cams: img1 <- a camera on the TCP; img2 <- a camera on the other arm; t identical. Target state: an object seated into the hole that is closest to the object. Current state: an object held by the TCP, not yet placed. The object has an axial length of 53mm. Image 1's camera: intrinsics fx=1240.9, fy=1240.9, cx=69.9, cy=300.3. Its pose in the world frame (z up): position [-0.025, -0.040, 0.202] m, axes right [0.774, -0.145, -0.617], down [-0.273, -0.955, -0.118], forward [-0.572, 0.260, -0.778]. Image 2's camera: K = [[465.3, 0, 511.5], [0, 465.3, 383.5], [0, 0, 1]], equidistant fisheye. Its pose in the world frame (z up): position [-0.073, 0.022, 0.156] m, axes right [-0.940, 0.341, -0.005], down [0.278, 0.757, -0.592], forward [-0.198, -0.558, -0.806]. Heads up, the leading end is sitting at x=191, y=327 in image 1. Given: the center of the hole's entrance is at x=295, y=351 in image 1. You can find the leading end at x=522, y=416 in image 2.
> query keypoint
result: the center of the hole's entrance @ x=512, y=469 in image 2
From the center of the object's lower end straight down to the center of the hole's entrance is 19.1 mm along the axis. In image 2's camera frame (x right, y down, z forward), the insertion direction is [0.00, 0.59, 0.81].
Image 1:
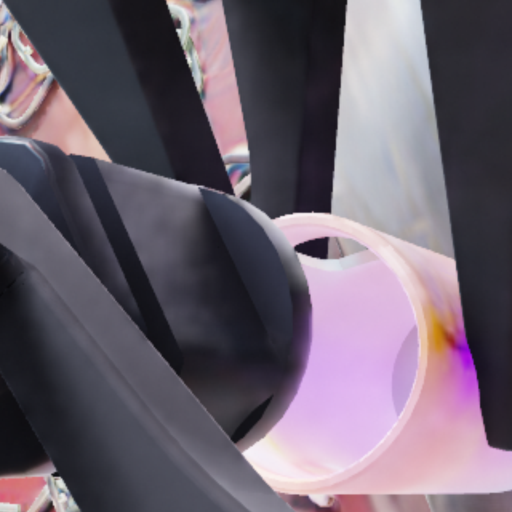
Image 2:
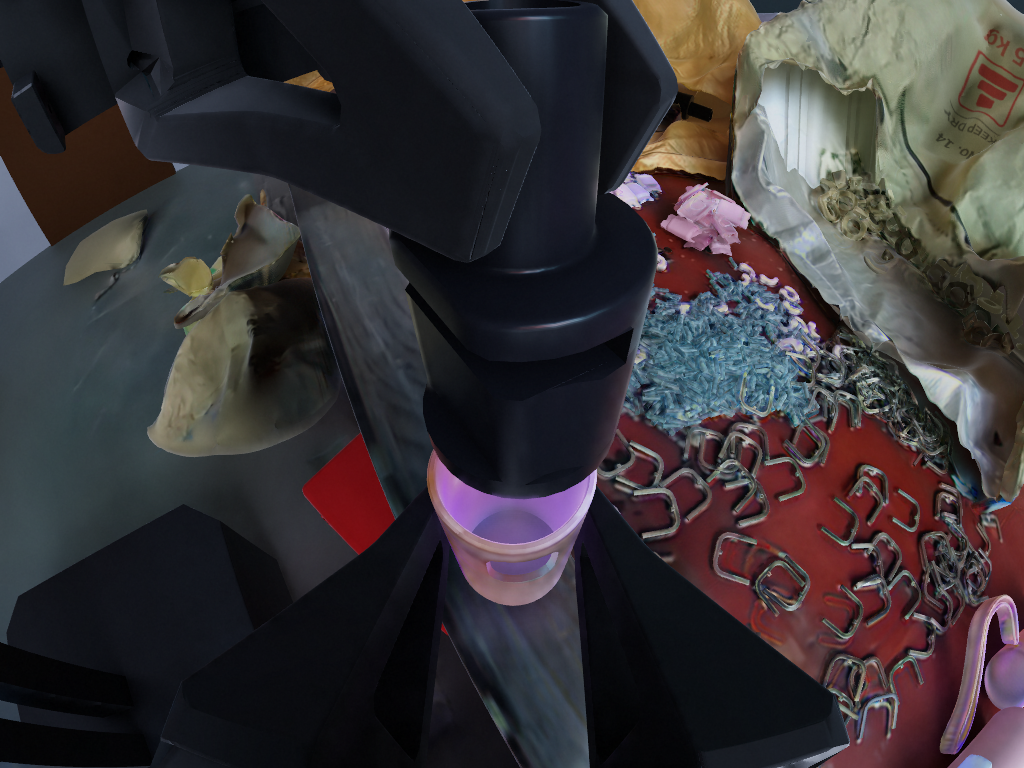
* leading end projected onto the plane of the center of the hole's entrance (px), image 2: x=520, y=472
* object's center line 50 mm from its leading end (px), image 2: x=511, y=35

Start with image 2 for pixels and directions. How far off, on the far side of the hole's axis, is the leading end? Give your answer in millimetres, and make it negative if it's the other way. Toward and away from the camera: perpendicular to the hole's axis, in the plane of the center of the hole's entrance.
-0.6
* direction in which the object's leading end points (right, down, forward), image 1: [0.60, 0.07, 0.79]
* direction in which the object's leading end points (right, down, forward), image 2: [0.03, 0.63, 0.78]
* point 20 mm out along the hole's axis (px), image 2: x=511, y=409
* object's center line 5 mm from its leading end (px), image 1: x=163, y=324
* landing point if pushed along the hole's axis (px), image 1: x=283, y=344

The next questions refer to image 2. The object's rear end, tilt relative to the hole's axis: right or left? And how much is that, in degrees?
left, 1 deg

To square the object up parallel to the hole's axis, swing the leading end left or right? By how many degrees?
left, 1 deg

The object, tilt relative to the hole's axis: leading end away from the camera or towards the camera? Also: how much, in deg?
towards, 3 deg

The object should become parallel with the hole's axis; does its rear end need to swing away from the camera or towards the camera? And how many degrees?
towards, 3 deg

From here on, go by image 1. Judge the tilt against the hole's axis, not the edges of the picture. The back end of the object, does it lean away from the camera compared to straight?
No

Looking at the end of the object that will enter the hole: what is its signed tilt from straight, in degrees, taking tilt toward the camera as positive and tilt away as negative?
-2°
